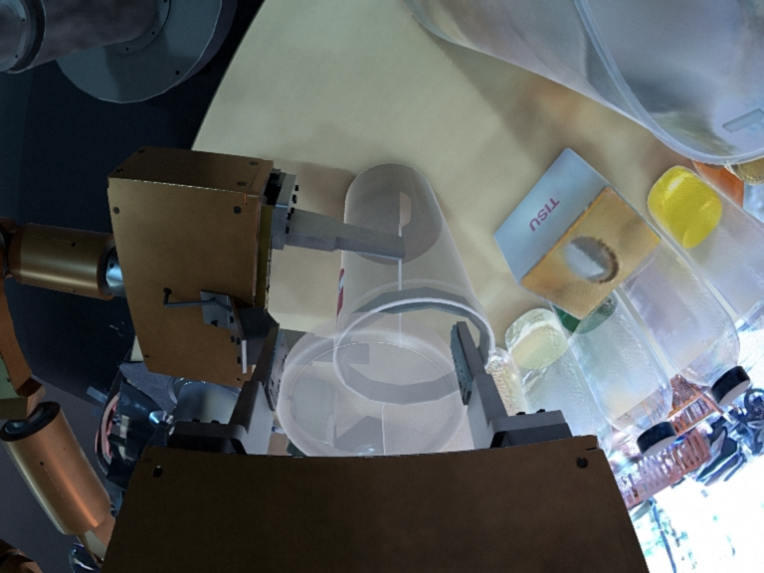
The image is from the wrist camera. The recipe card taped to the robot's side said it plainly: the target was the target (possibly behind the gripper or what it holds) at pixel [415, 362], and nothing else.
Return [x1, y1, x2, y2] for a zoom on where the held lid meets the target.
[200, 180, 570, 550]
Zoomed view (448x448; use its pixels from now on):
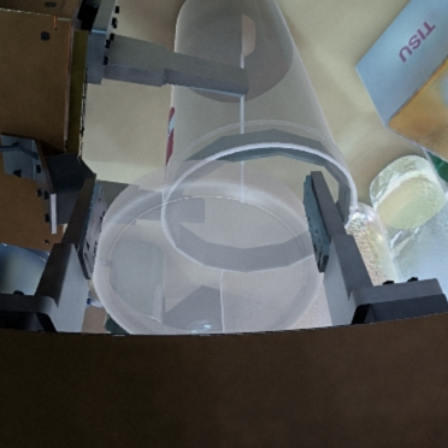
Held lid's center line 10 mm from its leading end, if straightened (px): (208, 276)
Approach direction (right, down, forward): [-0.06, -0.64, 0.76]
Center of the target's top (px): (260, 221)
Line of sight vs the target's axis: 52°
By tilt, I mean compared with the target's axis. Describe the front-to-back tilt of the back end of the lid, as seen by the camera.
Leaning toward the camera
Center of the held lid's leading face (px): (207, 257)
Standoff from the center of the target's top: 20.8 mm
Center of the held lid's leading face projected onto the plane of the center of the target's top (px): (205, 221)
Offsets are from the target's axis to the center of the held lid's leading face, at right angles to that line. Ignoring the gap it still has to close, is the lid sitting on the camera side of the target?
Yes
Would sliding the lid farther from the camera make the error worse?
No
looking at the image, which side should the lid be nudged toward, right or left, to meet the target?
right
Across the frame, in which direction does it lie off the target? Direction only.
left
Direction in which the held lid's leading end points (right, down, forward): [-0.03, -0.39, 0.92]
